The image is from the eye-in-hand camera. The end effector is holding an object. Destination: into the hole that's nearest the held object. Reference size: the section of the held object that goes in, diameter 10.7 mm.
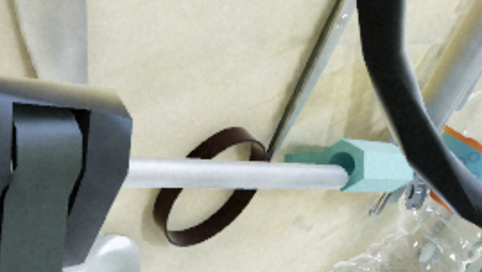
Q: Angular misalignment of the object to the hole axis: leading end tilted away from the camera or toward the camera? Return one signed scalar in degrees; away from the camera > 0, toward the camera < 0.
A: -1
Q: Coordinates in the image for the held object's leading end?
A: (338, 177)
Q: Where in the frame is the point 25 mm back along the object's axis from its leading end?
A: (308, 176)
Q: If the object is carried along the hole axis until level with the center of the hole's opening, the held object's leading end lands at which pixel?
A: (341, 177)
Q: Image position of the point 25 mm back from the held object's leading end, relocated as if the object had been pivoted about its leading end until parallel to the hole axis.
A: (309, 176)
